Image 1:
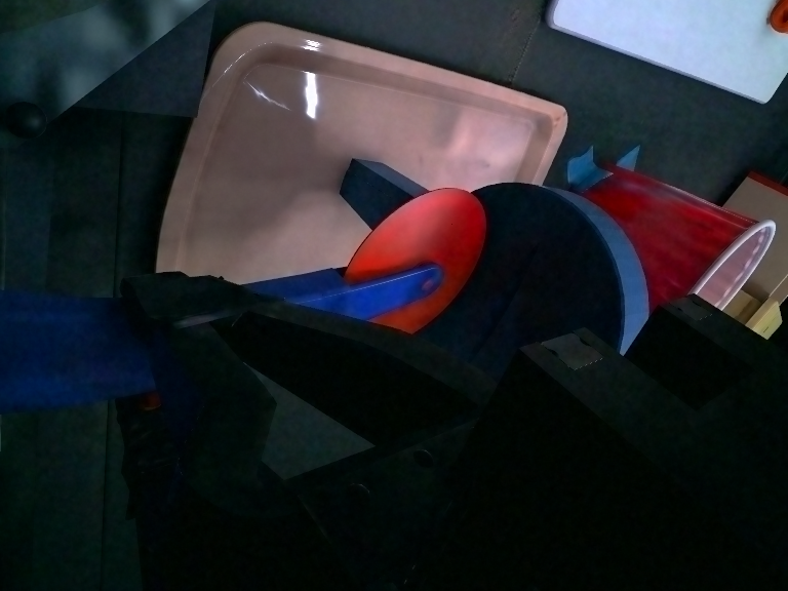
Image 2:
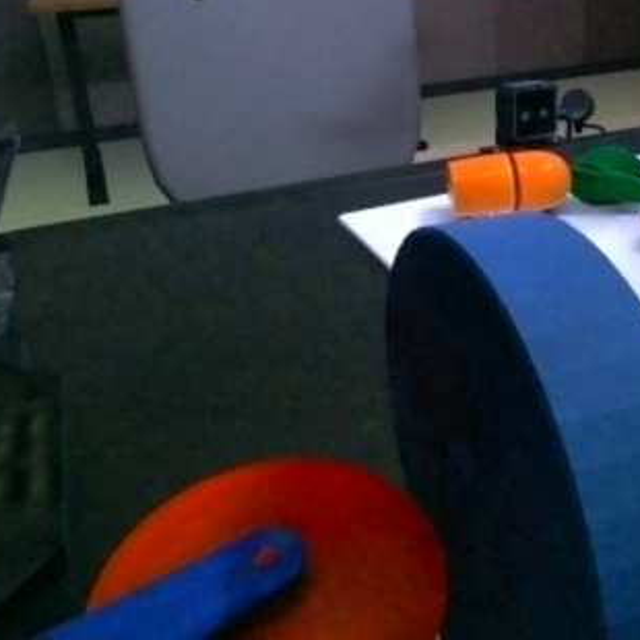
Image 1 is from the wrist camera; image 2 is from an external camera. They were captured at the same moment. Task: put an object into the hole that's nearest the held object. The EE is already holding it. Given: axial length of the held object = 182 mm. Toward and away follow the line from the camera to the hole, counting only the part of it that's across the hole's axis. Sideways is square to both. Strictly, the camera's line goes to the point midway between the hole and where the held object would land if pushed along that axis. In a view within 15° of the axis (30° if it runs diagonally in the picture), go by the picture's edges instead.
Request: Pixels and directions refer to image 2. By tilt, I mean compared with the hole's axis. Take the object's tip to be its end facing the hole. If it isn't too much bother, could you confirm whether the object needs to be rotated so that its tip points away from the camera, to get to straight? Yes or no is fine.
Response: No
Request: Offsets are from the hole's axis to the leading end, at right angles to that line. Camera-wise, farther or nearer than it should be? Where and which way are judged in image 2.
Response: Farther
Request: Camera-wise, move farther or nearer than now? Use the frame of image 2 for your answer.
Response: Nearer
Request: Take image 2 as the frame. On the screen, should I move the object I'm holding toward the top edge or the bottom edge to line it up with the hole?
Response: top
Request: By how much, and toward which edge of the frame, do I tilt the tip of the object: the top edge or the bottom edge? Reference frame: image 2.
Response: 6.0° toward the bottom edge
